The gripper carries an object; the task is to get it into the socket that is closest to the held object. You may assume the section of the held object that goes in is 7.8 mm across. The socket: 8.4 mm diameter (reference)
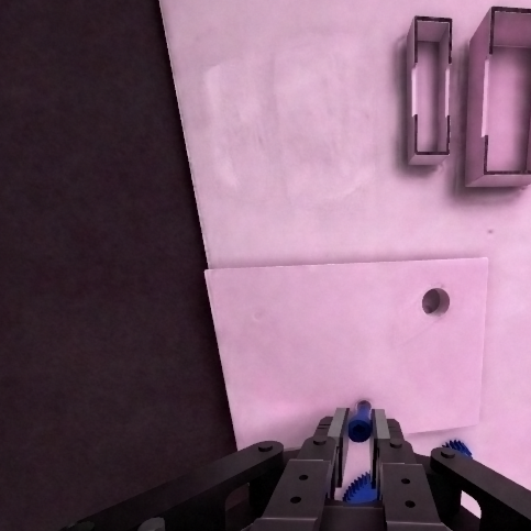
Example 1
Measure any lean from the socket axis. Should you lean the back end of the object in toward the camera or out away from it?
away
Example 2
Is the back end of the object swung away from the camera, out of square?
No
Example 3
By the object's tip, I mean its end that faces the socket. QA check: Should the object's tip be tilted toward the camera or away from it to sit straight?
The tip should be tilted 8° toward the camera.
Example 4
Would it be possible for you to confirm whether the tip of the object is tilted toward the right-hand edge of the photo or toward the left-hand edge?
It is tilted toward the right-hand edge.
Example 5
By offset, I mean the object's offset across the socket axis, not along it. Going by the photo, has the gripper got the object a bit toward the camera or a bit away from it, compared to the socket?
A bit away from the camera, 2 mm.
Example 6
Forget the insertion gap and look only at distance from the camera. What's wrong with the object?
Too far from the camera.
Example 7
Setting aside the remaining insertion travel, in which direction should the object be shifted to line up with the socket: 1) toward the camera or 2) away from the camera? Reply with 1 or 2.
1
